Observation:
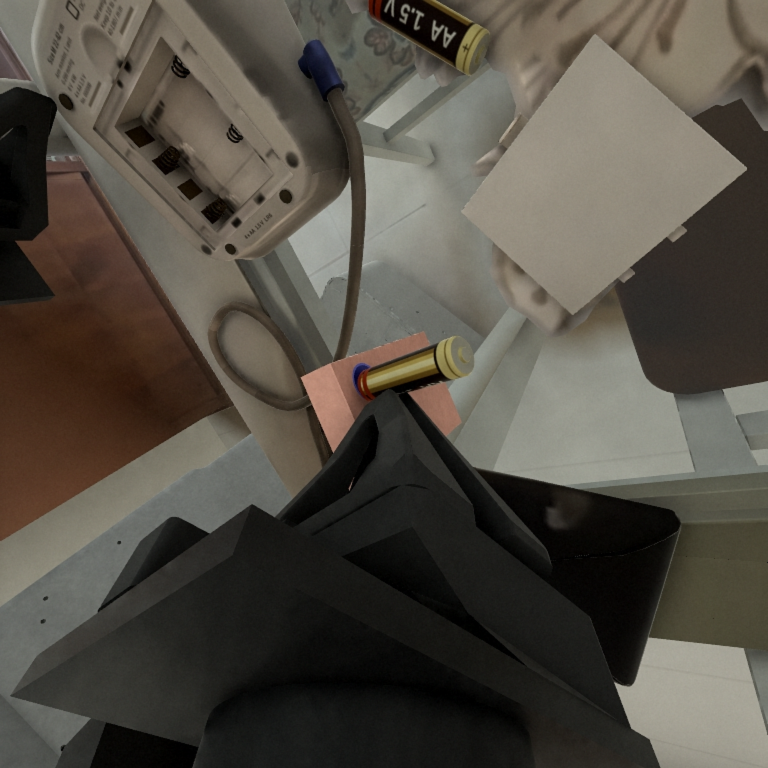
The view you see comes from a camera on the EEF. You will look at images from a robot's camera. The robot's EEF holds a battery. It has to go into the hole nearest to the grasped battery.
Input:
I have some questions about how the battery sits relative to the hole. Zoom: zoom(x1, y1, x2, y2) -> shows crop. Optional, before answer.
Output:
zoom(290, 270, 490, 470)
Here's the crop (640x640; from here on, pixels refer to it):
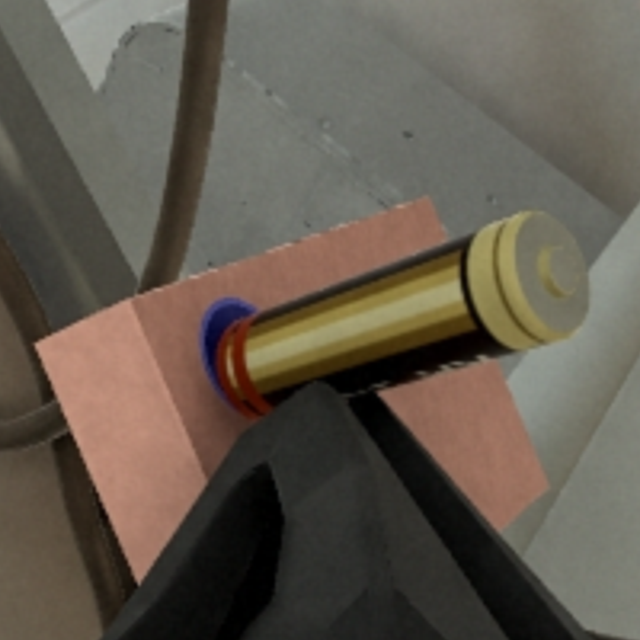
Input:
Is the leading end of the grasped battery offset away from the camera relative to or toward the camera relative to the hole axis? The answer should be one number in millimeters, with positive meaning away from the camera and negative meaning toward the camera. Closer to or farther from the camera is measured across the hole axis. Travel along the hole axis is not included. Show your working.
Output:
Leading end at (253, 371), hole at (245, 357)
Gap along the axis ≈ 3.2 mm
Pushed straight in, it lands at (236, 377)
Its miss has a component of 15.2 px toward the camera
Scale that way ≈ 4.71 px/mm
Offset = 15.2 / 4.71 = 3.2 mm
Answer: -3.2
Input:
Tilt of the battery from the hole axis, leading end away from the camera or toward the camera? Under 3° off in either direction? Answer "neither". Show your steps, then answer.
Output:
Leading end at (253, 371)
50 mm back along its center line: (563, 269)
If it were straight, that would be at (586, 241)
The difference has a component of 27.5 px toward the camera
At about 3.86 px/mm, that's 27.5 / 3.86 = 7.1 mm
Its back end leans asin(7.1 / 50) = 8° that way, so its leading end points away from the camera
Answer: away
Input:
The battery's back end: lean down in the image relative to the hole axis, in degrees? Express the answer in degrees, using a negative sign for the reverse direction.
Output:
2
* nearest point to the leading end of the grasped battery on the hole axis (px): (261, 350)
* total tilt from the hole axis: 8°
